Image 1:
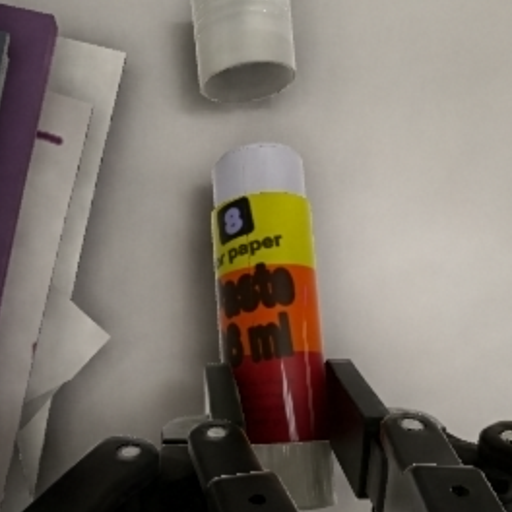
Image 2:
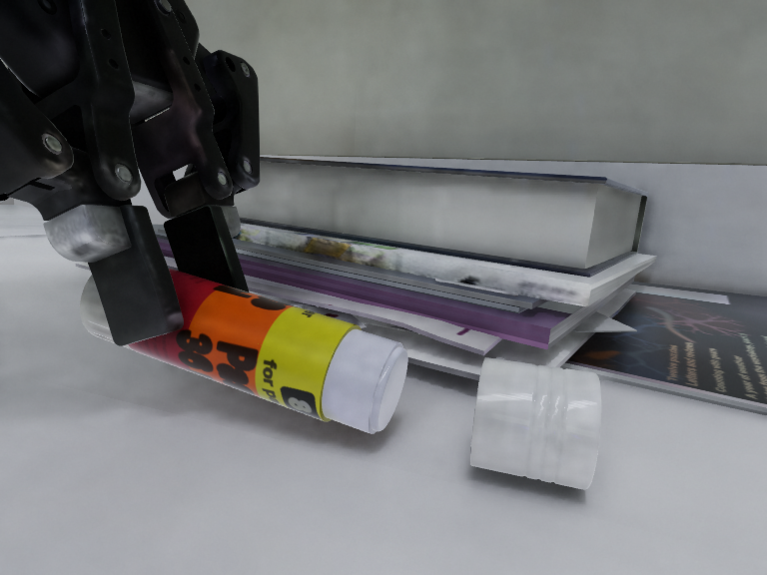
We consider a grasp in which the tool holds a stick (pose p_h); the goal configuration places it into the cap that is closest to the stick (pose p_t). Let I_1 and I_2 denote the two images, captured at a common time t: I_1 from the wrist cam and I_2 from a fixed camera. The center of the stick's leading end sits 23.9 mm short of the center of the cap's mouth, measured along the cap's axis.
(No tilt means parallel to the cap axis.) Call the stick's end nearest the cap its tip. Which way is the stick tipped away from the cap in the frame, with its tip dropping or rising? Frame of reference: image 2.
dropping

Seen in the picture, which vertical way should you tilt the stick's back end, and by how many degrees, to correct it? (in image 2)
Down, 8.5°

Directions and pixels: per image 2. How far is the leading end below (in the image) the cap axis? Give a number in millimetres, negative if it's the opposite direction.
-1.5

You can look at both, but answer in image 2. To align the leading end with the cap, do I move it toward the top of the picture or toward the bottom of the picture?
Down
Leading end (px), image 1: (256, 160)
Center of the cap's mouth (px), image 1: (247, 83)
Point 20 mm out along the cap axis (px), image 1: (253, 149)
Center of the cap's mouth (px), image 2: (478, 410)
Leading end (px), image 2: (394, 390)
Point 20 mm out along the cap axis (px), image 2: (407, 397)
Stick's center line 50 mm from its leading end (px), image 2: (244, 340)
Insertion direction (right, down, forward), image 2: [0.96, 0.11, -0.27]
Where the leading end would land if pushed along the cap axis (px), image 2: (479, 404)
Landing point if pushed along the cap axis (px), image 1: (248, 80)
